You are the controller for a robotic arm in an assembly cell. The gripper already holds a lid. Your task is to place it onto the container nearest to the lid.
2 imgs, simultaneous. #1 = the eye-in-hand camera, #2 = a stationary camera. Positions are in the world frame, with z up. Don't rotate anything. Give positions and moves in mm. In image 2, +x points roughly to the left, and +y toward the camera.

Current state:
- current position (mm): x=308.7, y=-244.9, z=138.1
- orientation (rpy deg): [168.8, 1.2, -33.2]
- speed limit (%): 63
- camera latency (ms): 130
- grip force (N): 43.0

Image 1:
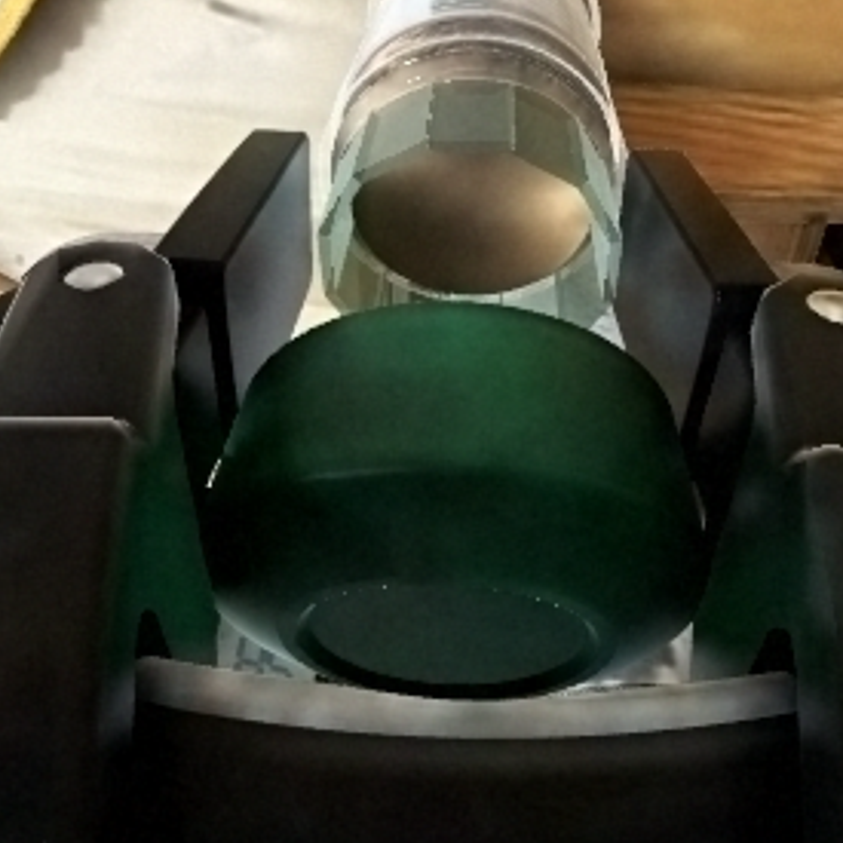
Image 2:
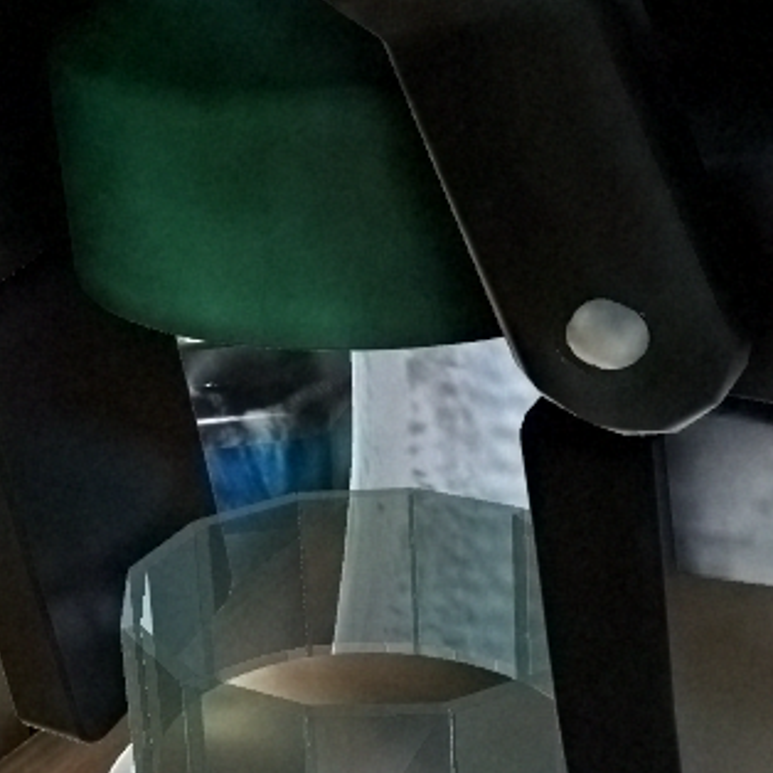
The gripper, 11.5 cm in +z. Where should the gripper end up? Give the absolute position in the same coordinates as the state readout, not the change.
x=308.7, y=-244.9, z=253.1
